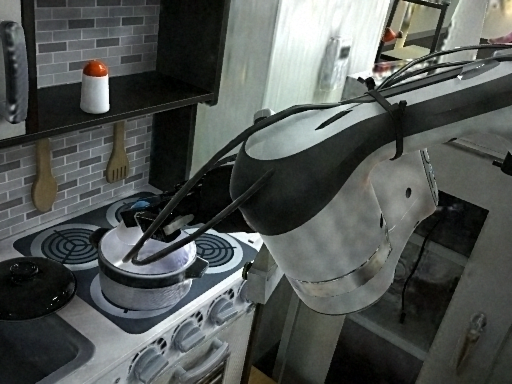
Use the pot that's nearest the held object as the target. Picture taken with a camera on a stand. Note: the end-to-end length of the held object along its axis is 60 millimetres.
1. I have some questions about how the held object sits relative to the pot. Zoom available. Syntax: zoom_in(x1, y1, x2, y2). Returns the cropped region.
zoom_in(30, 110, 280, 360)
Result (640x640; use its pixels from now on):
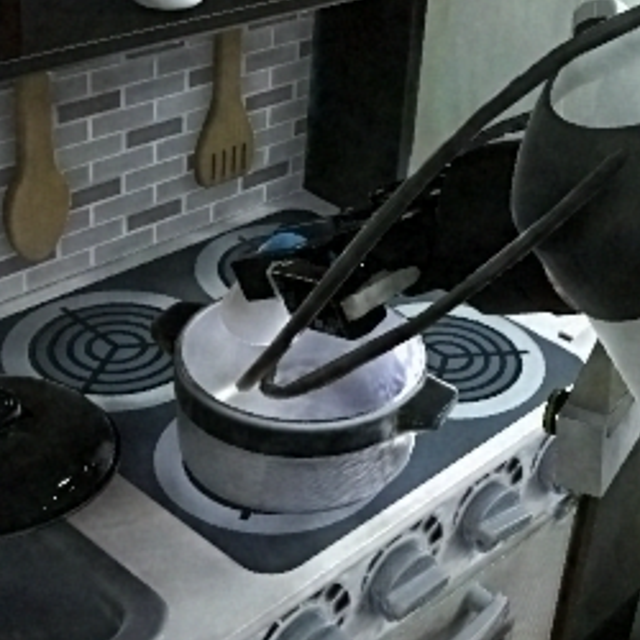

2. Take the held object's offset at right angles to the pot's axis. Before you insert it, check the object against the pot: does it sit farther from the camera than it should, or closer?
Farther

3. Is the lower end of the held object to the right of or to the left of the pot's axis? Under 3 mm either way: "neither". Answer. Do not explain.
left

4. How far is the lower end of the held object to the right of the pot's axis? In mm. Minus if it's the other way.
-26.5

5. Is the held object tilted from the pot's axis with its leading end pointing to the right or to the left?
left

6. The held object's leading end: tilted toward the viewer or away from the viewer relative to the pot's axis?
away

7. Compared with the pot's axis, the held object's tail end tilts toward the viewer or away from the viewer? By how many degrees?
toward, 17°

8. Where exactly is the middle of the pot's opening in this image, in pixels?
(304, 347)

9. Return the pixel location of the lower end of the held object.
(250, 319)

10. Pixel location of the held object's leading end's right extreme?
(282, 328)

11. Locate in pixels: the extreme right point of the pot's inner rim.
(420, 351)

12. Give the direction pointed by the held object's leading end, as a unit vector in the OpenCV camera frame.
[-0.52, 0.63, 0.57]

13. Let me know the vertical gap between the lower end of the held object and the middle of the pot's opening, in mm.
8.4 mm

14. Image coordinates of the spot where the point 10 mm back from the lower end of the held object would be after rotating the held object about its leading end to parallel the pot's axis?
(251, 302)

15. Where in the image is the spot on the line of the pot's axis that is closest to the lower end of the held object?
(304, 333)

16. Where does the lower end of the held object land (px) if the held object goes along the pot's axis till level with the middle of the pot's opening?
(250, 334)
